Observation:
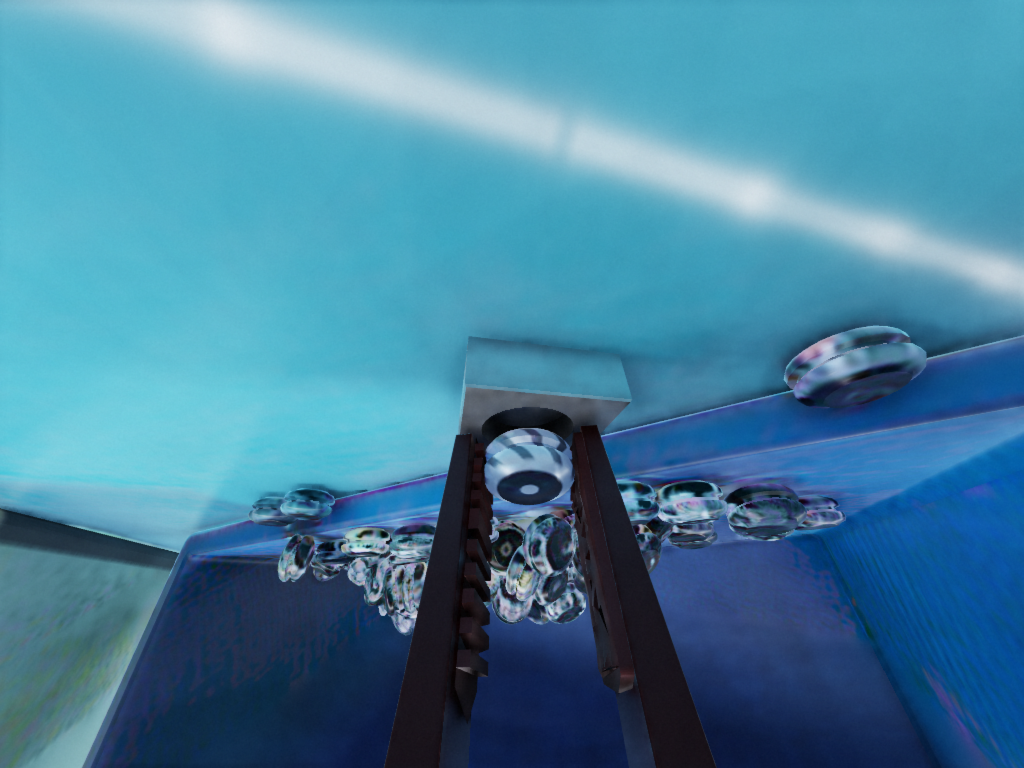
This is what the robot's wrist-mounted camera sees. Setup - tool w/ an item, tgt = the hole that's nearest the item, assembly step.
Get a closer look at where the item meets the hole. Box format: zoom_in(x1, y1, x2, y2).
zoom_in(450, 340, 640, 530)
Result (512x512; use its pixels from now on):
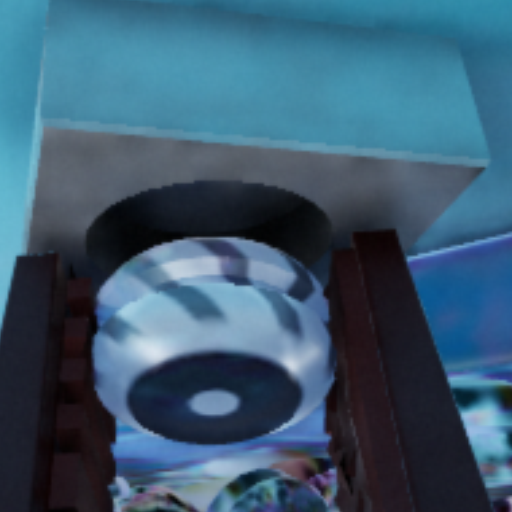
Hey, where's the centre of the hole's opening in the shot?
(208, 244)
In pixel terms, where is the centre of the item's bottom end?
(208, 291)
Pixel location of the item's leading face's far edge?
(211, 348)
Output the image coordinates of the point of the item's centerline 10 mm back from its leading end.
(213, 383)
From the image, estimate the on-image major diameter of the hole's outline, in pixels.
249 px
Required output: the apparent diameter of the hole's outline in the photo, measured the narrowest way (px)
113 px
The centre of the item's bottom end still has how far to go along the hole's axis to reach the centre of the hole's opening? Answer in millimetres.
2.3 mm
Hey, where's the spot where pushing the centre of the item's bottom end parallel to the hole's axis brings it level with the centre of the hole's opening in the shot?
(207, 270)
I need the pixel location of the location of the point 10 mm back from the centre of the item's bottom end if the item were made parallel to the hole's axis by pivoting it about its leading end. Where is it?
(214, 394)
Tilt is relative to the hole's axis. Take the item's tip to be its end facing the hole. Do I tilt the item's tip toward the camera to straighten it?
Yes.
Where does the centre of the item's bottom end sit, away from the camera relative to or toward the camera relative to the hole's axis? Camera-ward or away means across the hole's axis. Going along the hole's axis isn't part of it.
Away
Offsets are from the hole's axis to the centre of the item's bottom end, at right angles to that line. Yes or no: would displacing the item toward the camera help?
Yes
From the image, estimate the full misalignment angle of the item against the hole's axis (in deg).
13 degrees
